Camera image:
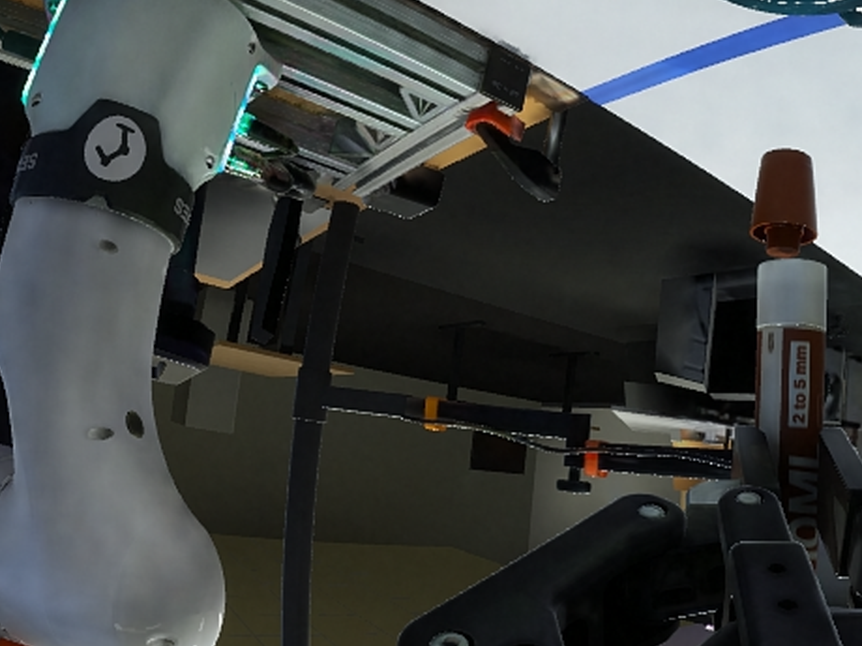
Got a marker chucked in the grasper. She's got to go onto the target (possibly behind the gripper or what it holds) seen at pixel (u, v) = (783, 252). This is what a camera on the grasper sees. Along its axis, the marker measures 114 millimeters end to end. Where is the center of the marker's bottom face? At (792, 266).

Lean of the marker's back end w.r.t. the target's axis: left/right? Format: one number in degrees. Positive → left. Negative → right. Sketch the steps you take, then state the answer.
Leading end at (792, 266)
50 mm back along its center line: (787, 461)
If it were straight, that would be at (781, 461)
The difference has a component of 6.5 px right
At about 4.01 px/mm, that's 6.5 / 4.01 = 1.6 mm
Its back end leans asin(1.6 / 50) = 2° that way, so its leading end points left
Final answer: -2
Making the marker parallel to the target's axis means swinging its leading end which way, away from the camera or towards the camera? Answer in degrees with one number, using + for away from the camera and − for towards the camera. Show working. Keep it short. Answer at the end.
If it were straight, the marker would be seen about 72° from end-on
It's seen about 76° from end-on
Its back end leans 76 - 72 = 4° away from the camera, so its leading end points towards the camera
Final answer: 4
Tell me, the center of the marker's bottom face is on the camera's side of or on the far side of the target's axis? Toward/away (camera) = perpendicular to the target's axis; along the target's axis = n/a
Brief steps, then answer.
Leading end at (792, 266), target at (783, 252)
Gap along the axis ≈ 5.9 mm
Pushed straight on, it lands at (793, 245)
Its miss has a component of 7.3 px towards the camera
Scale that way ≈ 1.24 px/mm
Offset = 7.3 / 1.24 = 5.9 mm
Final answer: Camera's side
